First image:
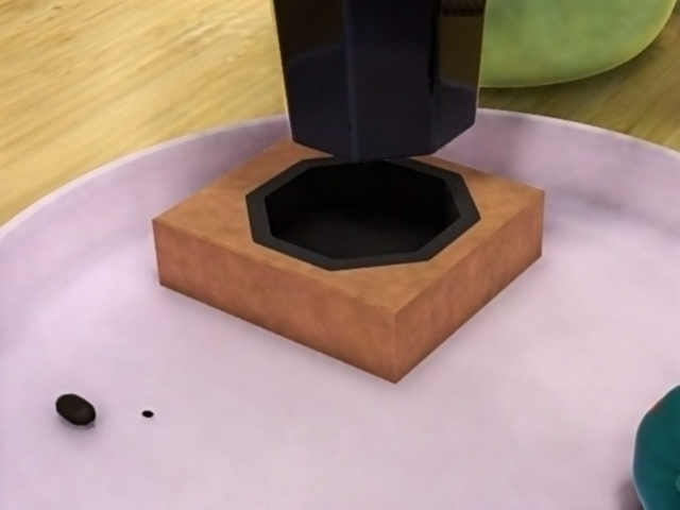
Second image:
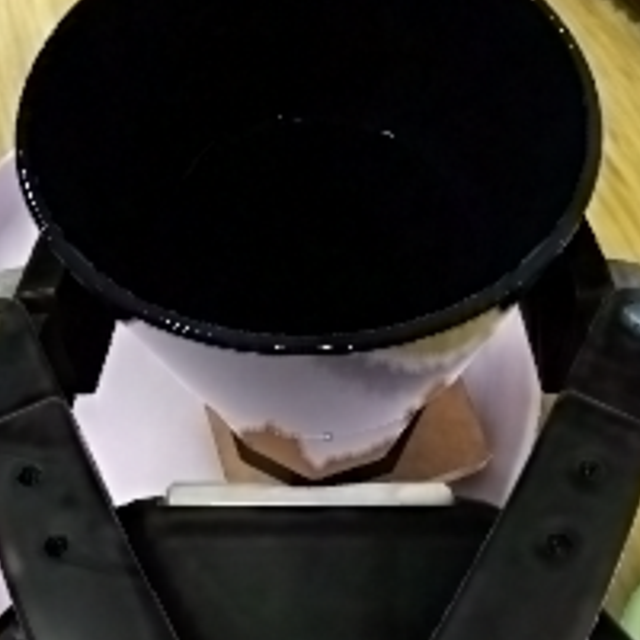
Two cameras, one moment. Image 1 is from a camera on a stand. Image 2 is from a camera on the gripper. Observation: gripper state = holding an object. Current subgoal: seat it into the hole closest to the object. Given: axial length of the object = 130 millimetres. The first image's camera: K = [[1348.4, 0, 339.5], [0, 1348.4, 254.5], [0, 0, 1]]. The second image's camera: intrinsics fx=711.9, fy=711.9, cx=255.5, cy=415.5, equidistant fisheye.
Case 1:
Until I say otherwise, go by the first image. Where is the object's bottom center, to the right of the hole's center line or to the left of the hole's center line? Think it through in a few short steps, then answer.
Bottom at [378, 117], hole at [360, 206]
Gap along the axis ≈ 26.4 mm
Pushed straight in, it lands at [380, 200]
Its miss has a component of 19.5 px to the right
Scale that way ≈ 3.46 px/mm
Offset = 19.5 / 3.46 = 5.6 mm
Answer: right
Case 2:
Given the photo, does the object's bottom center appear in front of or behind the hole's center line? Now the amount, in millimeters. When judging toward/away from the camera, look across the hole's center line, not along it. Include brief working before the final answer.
The first image: bottom at [378, 117], hole at [360, 206]
The second image: bottom at [320, 388], hole at [322, 392]
Let g be the gap along the axis, d the offset away from the first image's camera, and s the offset to the right in the first image
s ≈ 5.6 mm
In the first image it looks 24.8 mm out along the axis: 0.87 g + 0.5 d = 24.8
In the second image it looks -0.4 mm across the axis (right is positive): 0.8 d - 0.6 s = -0.4
Solving: g = 26.4 mm, d = 3.7 mm
Answer: behind, 3.7 mm
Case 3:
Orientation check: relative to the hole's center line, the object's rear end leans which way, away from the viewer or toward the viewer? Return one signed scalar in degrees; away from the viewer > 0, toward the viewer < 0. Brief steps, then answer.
If it were straight, the object would be seen about 64° from end-on
It's seen about 63° from end-on
Its rear end leans 64 - 63 = 1° toward the viewer, so its bottom points away from the viewer
Answer: -1
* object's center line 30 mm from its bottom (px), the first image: [376, 17]
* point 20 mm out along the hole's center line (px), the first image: [359, 145]
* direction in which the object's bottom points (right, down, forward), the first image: [0.04, 0.84, 0.54]
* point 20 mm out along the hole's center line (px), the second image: [321, 373]
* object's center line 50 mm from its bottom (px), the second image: [317, 319]
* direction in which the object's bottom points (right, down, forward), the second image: [0.10, 0.27, 0.96]
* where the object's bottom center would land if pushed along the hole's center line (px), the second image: [321, 412]
